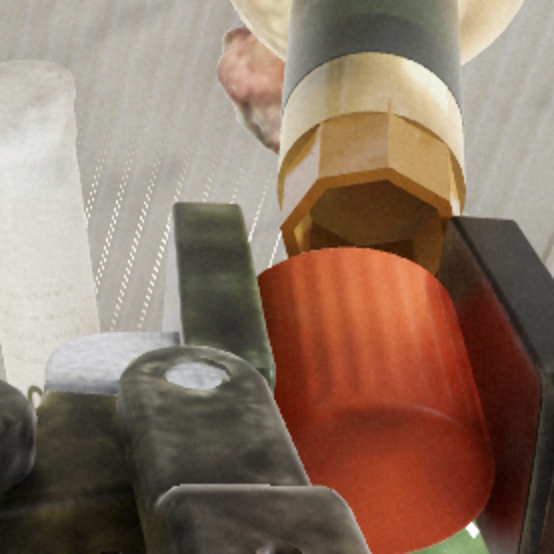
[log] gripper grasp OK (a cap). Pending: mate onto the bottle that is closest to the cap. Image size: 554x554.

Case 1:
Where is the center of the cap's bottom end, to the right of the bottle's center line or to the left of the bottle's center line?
left
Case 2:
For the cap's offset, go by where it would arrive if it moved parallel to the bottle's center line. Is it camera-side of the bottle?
No.
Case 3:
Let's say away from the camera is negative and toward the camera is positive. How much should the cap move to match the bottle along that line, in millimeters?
+4 mm
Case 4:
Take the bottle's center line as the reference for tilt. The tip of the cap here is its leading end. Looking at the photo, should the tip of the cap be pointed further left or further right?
It should be pointed further right.
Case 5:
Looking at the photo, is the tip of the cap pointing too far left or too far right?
It's pointing too far left.
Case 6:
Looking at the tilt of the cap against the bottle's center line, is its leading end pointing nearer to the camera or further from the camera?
nearer
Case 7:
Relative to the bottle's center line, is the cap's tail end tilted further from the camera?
yes
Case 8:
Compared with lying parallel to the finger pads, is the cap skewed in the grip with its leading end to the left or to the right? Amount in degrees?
1° left
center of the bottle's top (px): (370, 244)
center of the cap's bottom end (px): (340, 327)
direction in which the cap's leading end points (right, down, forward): [0.02, -0.62, 0.78]
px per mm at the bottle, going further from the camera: 8.1
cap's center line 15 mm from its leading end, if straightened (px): (336, 423)
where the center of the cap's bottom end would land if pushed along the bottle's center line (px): (342, 275)
